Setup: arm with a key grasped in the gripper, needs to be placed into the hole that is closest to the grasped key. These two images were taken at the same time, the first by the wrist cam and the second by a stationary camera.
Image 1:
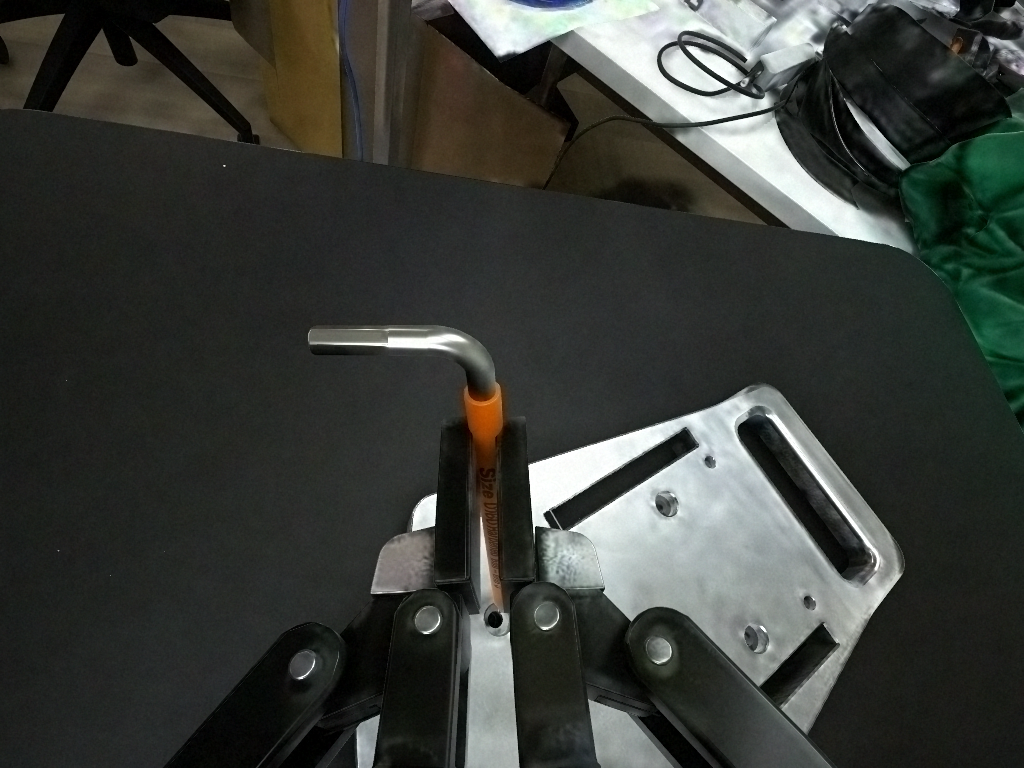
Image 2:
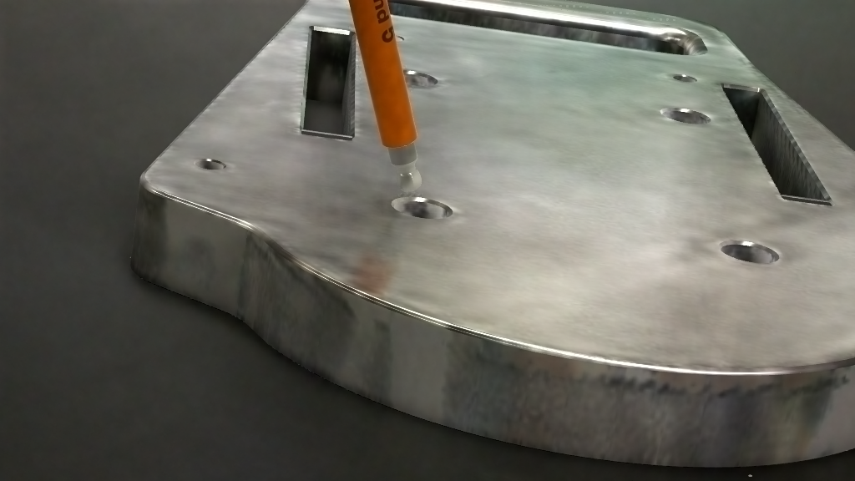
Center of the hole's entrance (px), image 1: (499, 619)
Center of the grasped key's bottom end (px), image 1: (503, 607)
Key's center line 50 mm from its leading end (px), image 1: (498, 560)
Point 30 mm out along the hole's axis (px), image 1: (518, 615)
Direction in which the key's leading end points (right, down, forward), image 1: [0.02, 0.64, 0.77]
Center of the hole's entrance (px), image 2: (422, 207)
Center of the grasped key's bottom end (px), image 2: (410, 188)
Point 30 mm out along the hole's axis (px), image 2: (443, 72)
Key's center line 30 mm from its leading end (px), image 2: (381, 59)
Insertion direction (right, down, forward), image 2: [-0.15, 0.93, 0.33]
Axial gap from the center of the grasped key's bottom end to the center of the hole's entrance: 2.9 mm
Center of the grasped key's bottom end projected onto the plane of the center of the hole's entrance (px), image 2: (408, 201)
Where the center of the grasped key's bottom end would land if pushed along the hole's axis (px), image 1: (502, 608)
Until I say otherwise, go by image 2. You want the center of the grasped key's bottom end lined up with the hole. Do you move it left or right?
Right
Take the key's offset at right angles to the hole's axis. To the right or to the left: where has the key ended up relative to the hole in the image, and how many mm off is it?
To the left, 3.0 mm
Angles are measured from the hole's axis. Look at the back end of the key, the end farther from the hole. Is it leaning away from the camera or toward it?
Toward it
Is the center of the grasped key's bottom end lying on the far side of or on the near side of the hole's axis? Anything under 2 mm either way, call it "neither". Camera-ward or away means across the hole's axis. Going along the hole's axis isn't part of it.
Far side
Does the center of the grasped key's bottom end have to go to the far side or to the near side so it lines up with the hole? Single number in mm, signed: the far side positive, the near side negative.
-3.1
